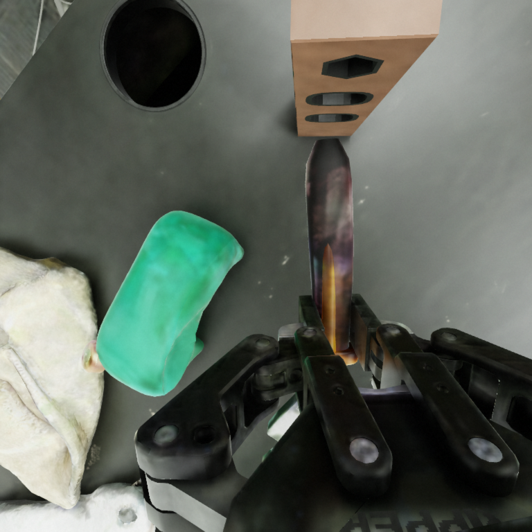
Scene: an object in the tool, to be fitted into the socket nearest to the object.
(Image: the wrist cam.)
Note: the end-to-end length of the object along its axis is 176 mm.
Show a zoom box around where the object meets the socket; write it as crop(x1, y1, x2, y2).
crop(170, 20, 450, 300)
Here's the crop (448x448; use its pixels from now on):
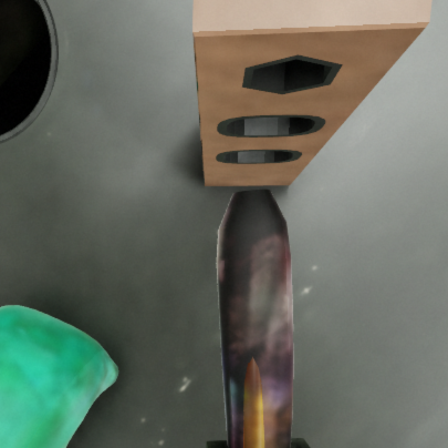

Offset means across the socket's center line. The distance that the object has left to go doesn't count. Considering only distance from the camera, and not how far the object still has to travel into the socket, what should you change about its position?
Move it closer to the camera

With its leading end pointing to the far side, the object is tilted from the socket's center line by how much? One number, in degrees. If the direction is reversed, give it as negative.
3

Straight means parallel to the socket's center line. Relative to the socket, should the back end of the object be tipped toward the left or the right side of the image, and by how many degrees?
Toward the left side, 3 degrees

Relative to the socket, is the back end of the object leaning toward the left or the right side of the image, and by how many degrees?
Toward the right side, 3 degrees
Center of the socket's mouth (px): [269, 126]
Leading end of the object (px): [251, 192]
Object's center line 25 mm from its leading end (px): [251, 280]
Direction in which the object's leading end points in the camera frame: [-0.03, -0.99, -0.16]

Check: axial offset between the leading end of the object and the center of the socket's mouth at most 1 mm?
No
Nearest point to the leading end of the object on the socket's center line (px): [266, 189]
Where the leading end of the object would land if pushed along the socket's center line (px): [254, 131]
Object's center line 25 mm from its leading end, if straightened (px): [247, 280]
